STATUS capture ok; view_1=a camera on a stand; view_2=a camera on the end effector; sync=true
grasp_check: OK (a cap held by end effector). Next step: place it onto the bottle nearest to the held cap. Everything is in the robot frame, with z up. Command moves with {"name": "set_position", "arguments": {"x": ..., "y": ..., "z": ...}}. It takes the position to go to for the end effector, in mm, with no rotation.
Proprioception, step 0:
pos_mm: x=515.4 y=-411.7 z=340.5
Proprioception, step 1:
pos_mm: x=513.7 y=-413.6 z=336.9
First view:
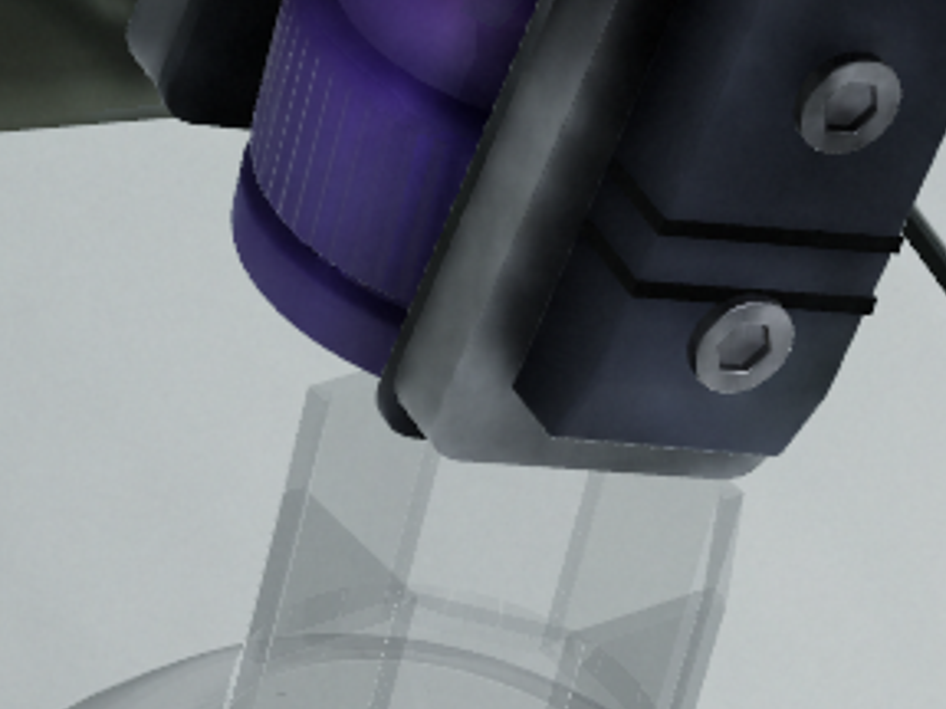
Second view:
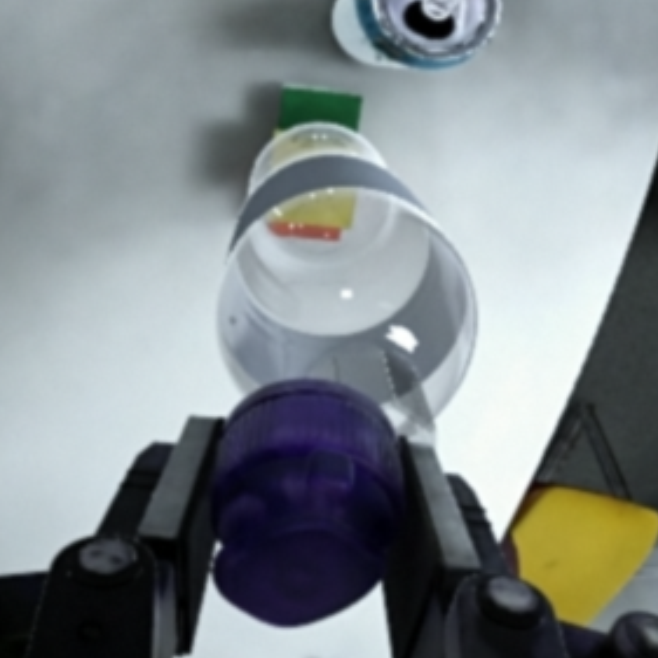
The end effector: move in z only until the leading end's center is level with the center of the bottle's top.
{"name": "set_position", "arguments": {"x": 513.7, "y": -413.6, "z": 331.5}}

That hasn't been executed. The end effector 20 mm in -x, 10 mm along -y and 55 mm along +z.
{"name": "set_position", "arguments": {"x": 493.7, "y": -423.6, "z": 391.9}}

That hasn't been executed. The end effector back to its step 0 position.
{"name": "set_position", "arguments": {"x": 515.4, "y": -411.7, "z": 340.5}}
